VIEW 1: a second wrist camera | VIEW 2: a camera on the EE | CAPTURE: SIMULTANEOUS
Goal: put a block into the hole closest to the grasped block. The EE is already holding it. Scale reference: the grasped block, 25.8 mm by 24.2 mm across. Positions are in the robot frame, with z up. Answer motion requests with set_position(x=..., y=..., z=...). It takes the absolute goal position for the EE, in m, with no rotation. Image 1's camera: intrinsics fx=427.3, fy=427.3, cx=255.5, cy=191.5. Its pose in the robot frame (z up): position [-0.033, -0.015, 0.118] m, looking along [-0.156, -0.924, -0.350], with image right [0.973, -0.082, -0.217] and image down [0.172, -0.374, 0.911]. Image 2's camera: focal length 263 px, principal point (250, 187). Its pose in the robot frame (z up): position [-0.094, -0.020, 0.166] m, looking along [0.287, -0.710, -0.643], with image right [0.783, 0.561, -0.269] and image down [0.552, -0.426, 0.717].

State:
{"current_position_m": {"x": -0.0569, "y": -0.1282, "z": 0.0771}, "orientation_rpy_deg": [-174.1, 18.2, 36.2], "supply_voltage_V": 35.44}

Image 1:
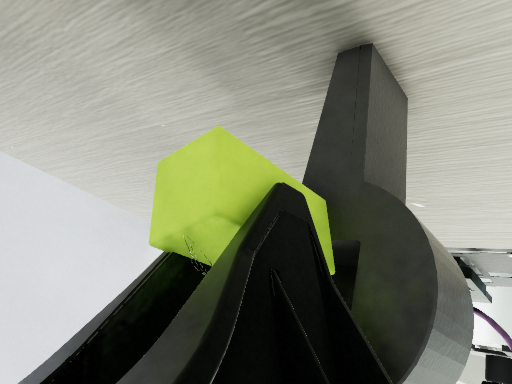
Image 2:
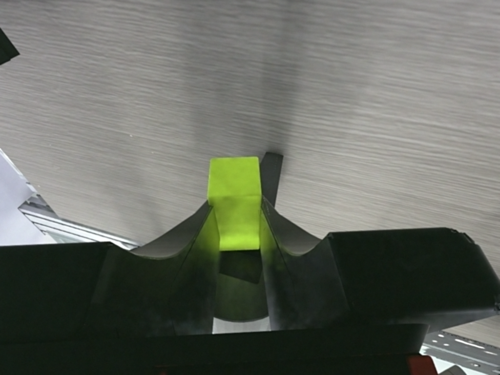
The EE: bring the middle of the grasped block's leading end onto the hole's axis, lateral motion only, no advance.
set_position(x=-0.0524, y=-0.1253, z=0.0891)

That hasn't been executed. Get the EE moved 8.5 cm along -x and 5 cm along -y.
set_position(x=-0.1419, y=-0.1782, z=0.0771)
